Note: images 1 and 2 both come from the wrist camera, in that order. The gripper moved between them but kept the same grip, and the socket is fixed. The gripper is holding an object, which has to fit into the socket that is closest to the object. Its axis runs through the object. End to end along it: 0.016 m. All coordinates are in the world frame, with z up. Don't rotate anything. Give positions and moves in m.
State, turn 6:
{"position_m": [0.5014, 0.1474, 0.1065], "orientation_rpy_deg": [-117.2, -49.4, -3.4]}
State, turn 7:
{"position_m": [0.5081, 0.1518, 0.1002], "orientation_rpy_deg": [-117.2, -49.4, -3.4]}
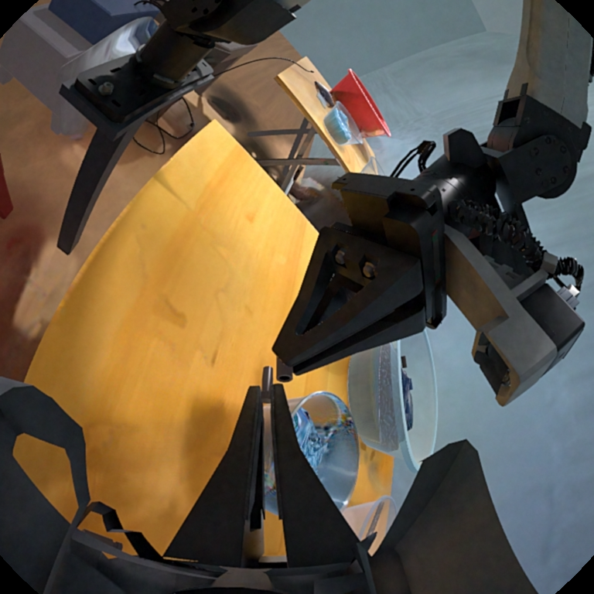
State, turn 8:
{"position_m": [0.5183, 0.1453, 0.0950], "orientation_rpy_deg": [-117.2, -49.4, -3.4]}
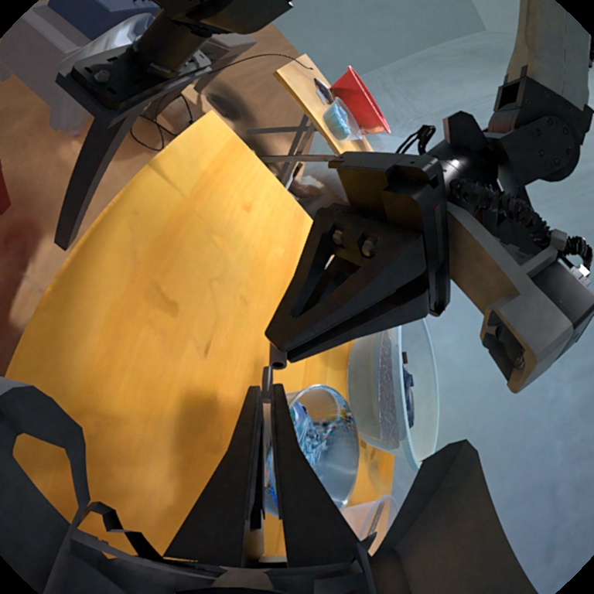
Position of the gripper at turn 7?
[0.5081, 0.1518, 0.1002]
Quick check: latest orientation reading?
[-117.2, -49.4, -3.4]
